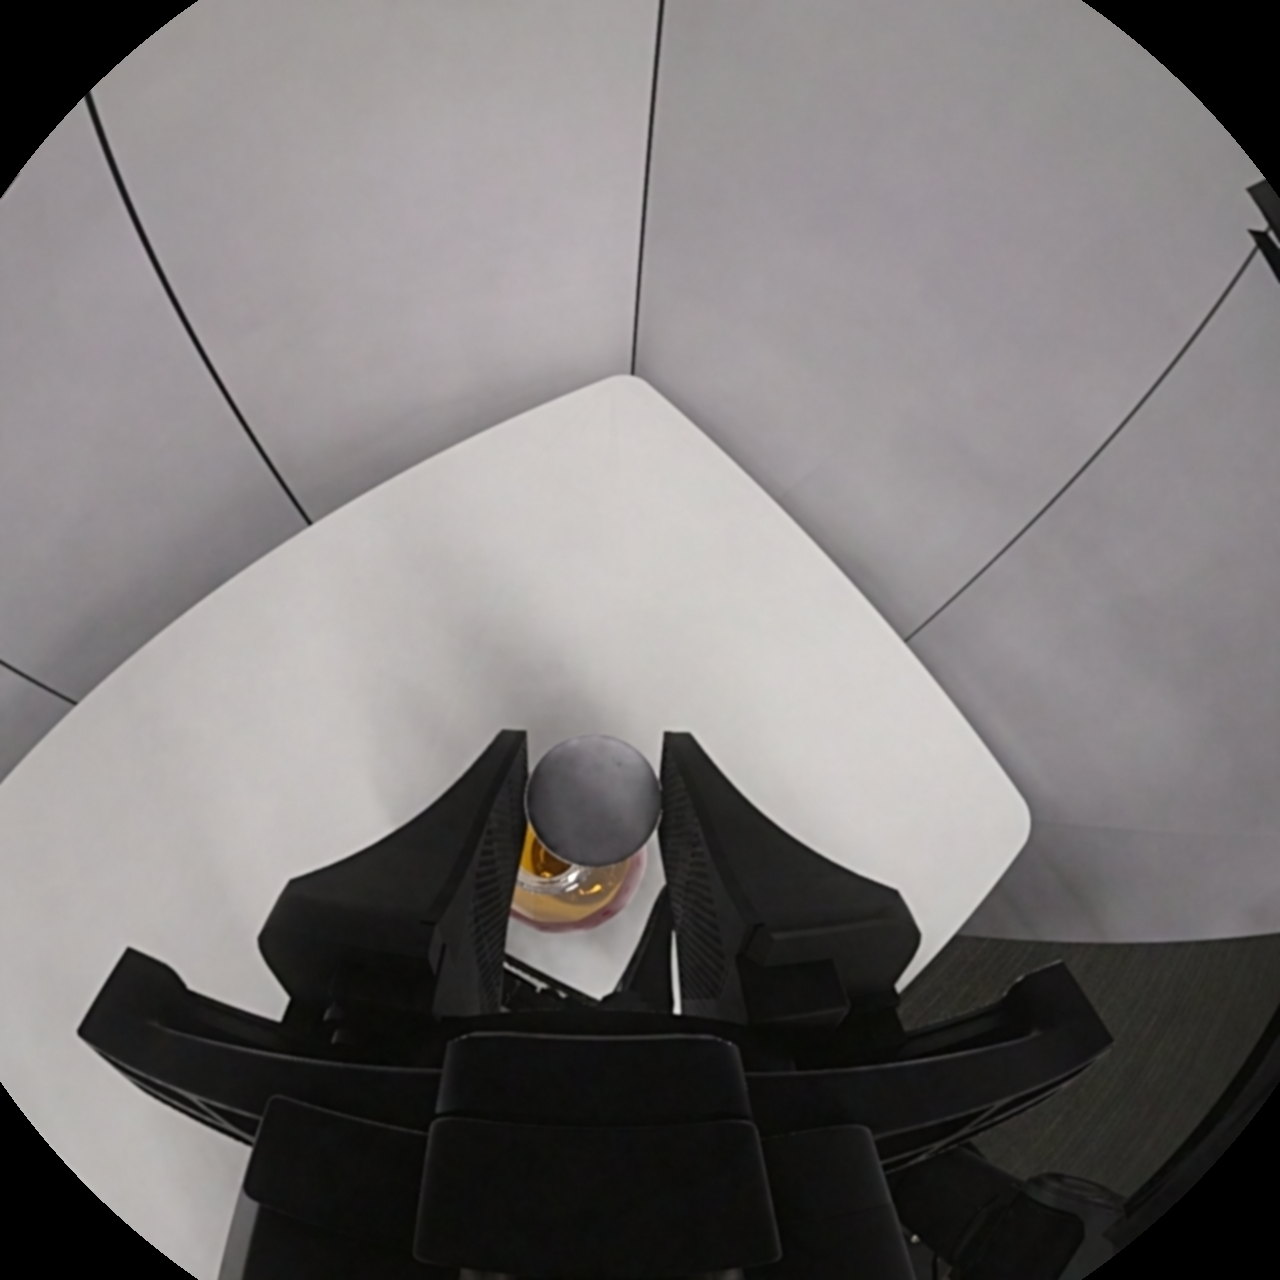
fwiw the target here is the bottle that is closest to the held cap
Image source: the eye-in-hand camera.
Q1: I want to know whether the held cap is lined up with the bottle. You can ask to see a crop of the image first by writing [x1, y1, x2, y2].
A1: [400, 680, 730, 1010]
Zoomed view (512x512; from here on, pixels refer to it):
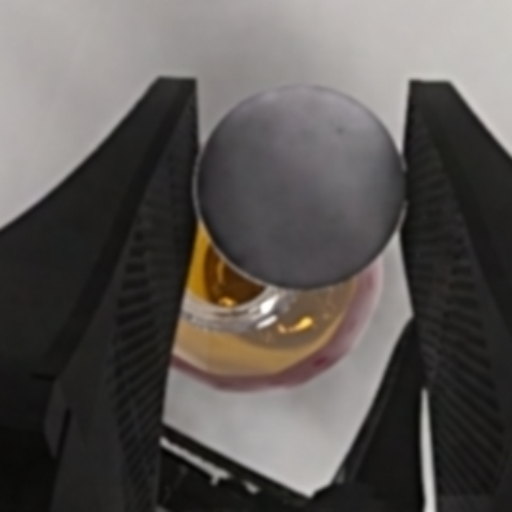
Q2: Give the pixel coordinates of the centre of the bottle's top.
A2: (216, 246)
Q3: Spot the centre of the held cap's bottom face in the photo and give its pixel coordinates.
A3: (302, 194)
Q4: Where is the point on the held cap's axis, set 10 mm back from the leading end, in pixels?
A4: (300, 186)
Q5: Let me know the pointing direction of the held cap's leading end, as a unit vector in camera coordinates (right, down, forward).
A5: [-0.05, 0.41, 0.91]
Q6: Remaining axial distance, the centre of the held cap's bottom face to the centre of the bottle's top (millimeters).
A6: Unclear when looking along the axis: probably 9 to 24 mm. A side view would help.
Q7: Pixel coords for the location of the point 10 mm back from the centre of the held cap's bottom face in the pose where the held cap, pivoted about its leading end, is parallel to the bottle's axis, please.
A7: (301, 186)
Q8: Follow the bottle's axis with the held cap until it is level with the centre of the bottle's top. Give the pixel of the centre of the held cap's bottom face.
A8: (304, 204)
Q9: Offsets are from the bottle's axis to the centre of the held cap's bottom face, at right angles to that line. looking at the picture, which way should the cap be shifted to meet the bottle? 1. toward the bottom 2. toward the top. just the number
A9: 1
